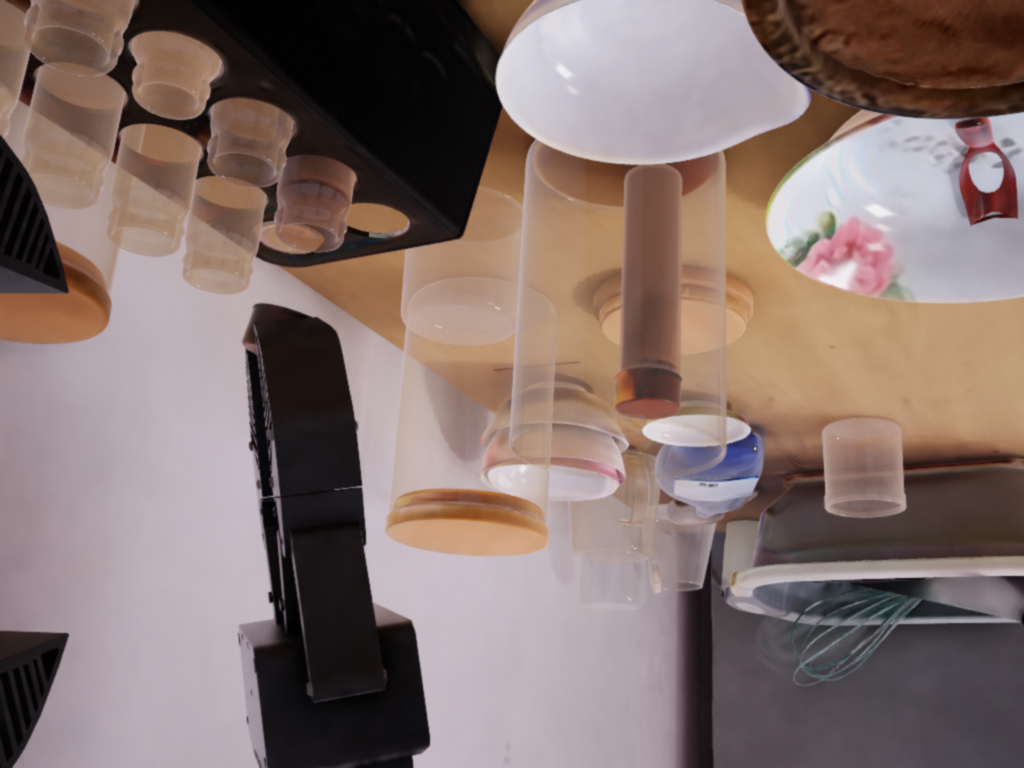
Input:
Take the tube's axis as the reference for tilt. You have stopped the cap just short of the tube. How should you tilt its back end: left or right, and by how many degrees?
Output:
Right, 11°

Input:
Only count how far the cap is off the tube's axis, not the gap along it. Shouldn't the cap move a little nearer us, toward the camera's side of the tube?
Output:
No

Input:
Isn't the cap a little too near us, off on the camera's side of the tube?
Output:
Yes

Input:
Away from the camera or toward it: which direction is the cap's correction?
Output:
Away from the camera.

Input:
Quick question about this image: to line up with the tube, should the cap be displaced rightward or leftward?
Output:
It should be displaced rightward.

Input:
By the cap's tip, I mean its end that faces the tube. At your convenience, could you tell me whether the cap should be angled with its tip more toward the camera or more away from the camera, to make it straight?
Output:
Away
